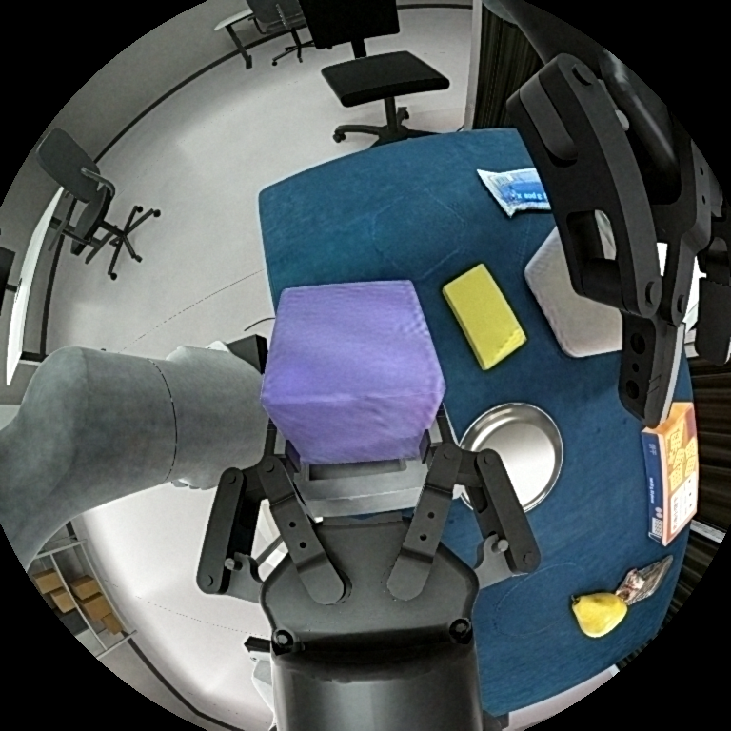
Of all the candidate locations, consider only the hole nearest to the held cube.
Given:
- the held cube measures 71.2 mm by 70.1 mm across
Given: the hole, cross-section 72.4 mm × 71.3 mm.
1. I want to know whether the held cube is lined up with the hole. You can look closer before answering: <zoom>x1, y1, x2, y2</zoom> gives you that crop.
<zoom>250, 200, 550, 500</zoom>
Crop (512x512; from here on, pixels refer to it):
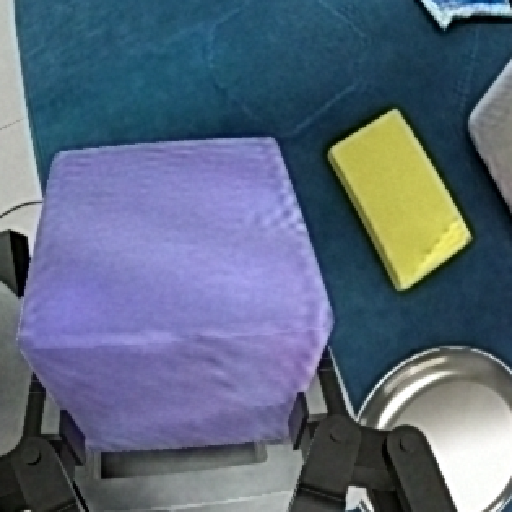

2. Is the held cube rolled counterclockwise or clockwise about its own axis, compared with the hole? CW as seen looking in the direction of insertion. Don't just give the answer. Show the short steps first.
Across its leading end, its midline runs from [90, 364] to [273, 351]
Matched to the hole, that would run from [90, 367] to [272, 348]
So it's rolled about 2° clockwise
Answer: Clockwise

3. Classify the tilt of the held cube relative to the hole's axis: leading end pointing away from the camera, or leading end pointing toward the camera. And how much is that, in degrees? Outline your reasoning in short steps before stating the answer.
If it were straight, the held cube would be seen about 40° from end-on
It's seen about 29° from end-on
Its back end leans 40 - 29 = 11° toward the camera, so its leading end points away from the camera
Answer: 11 degrees away

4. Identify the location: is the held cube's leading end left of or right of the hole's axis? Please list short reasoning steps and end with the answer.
Leading end at [181, 359], hole at [169, 397]
Gap along the axis ≈ 28.6 mm
Pushed straight in, it lands at [186, 401]
Its miss has a component of 16.1 px right
Scale that way ≈ 2.36 px/mm
Offset = 16.1 / 2.36 = 6.8 mm
Answer: Right

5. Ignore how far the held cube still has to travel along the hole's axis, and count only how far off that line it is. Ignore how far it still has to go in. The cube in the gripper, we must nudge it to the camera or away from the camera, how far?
Away from the camera, 3.3 mm.

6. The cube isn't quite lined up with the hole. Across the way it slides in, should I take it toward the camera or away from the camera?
away

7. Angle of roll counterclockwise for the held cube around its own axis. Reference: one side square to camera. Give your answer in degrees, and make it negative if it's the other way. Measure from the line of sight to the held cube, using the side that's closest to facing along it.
-2
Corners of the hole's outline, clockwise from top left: [91, 342], [238, 327], [268, 461], [84, 480]
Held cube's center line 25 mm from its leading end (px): [177, 322]
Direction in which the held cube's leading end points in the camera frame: [0.02, 0.62, 0.78]
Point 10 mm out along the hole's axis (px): [167, 383]
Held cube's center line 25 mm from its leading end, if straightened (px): [176, 312]
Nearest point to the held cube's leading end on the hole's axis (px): [162, 354]
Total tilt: 10 degrees
